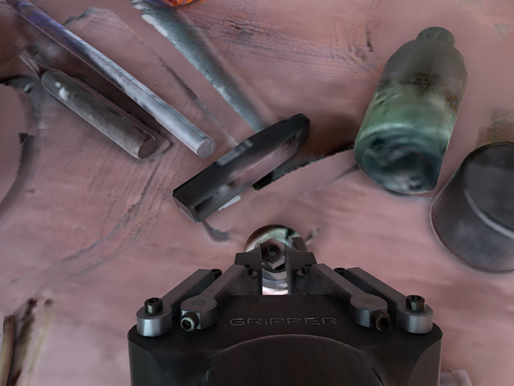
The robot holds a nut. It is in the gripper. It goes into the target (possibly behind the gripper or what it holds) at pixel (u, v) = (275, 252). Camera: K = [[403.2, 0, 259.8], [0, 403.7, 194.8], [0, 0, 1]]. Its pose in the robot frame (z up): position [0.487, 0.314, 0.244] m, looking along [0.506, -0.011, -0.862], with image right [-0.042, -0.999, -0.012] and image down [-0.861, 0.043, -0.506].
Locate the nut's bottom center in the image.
(272, 256)

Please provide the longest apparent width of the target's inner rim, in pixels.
43 px

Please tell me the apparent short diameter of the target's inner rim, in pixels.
40 px

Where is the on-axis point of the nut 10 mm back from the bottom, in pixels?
(272, 250)

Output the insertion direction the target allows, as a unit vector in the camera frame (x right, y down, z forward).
[0.01, 0.51, 0.86]

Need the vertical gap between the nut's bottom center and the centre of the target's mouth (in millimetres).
0.2 mm

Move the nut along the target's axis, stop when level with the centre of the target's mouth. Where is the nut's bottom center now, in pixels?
(272, 257)

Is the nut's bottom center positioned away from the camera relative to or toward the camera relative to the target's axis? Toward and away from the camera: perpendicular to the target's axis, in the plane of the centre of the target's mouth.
Toward

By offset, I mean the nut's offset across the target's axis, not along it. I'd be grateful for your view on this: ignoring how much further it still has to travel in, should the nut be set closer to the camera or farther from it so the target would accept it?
farther

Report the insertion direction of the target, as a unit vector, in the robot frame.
[0.00, 0.00, -1.00]

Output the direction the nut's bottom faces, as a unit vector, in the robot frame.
[0.00, 0.01, -1.00]

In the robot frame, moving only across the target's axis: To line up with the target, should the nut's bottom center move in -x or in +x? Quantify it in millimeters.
+x, 2.9 mm

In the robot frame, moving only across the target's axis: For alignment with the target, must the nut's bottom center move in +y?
No

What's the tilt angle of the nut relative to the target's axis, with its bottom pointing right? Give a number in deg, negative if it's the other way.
0

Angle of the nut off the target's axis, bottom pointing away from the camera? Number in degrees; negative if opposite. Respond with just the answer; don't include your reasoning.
0

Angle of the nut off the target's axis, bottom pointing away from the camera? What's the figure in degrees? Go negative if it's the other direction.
0
